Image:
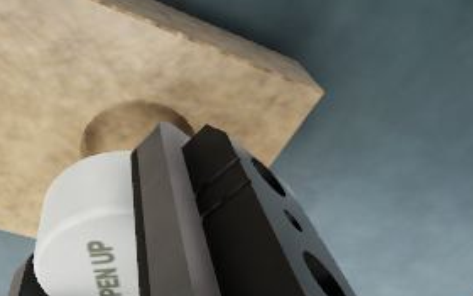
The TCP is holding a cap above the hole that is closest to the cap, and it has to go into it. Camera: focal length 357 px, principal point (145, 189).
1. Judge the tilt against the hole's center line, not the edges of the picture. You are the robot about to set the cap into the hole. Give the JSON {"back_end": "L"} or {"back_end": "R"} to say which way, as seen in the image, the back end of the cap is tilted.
{"back_end": "R"}
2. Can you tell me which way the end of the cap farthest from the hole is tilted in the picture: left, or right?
Right
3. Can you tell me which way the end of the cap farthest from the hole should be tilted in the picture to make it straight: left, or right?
Left
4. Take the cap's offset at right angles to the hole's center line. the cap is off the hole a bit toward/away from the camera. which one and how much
toward, 7 mm
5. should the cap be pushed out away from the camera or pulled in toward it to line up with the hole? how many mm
pushed out away from the camera, 7 mm
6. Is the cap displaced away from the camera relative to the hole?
No
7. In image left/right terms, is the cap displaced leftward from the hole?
Yes
